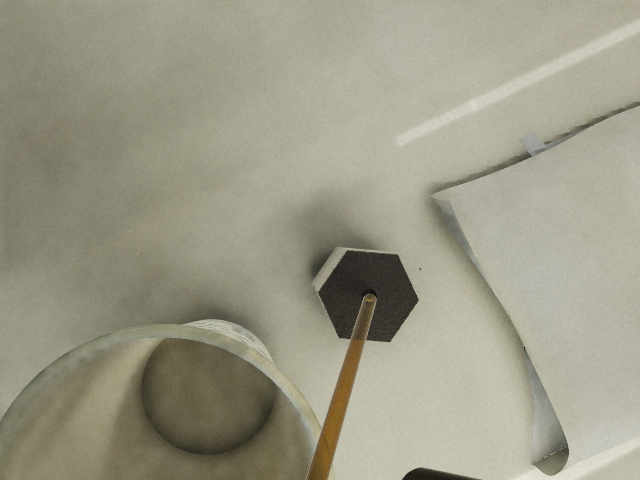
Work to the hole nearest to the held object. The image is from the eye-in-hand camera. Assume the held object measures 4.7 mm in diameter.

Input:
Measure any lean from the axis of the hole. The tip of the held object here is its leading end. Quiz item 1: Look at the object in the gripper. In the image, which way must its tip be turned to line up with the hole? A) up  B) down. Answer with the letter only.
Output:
B
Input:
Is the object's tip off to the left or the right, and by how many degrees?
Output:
The right, 15°
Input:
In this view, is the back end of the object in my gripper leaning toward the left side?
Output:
Yes
